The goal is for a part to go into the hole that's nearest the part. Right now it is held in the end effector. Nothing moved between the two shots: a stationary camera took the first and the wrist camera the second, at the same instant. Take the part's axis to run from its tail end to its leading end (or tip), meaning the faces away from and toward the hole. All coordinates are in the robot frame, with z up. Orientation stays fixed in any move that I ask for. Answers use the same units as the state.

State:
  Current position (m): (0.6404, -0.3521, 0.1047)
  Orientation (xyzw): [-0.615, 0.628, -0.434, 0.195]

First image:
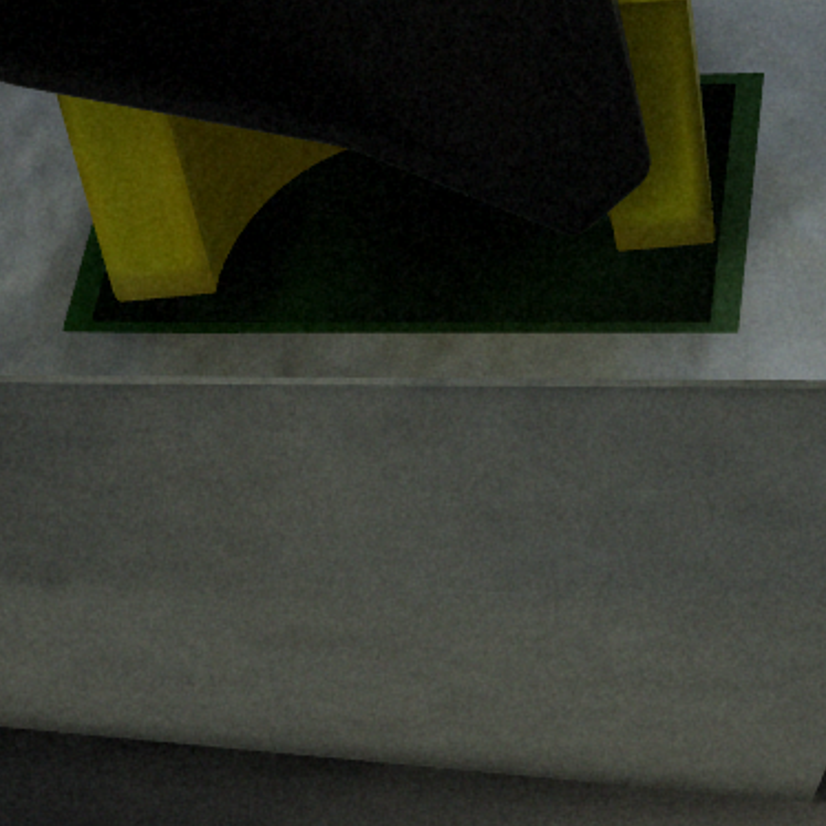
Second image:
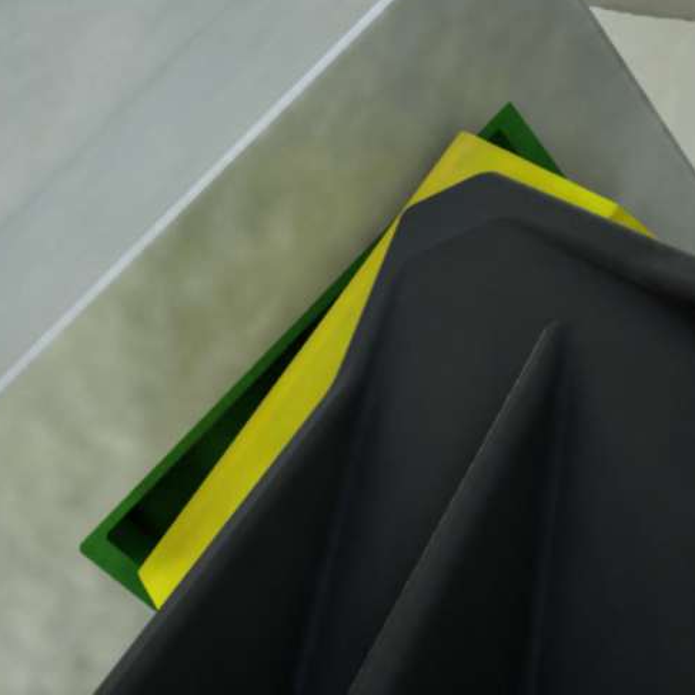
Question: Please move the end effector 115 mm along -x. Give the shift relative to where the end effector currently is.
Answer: (-0.1150, 0.0000, 0.0000)
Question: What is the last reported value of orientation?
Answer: [-0.615, 0.628, -0.434, 0.195]
